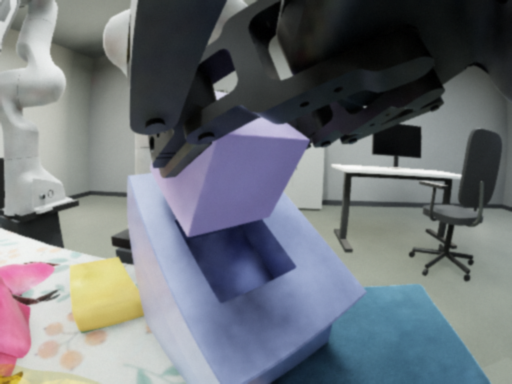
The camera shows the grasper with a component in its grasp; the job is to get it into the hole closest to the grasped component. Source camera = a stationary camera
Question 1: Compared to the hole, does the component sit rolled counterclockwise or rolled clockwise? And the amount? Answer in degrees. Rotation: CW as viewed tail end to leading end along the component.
counterclockwise, 1.3°
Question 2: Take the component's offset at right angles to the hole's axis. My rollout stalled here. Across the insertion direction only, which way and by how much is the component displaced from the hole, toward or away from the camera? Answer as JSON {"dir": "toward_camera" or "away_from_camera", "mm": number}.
{"dir": "away_from_camera", "mm": 14.1}
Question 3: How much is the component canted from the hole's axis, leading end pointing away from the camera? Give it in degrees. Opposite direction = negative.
-5.0
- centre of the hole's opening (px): [237, 245]
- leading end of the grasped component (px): [209, 194]
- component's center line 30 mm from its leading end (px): [225, 146]
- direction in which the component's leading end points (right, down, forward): [-0.36, 0.77, 0.52]
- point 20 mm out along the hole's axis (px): [249, 222]
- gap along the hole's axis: 14.9 mm
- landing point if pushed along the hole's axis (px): [203, 212]
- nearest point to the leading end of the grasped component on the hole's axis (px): [246, 228]
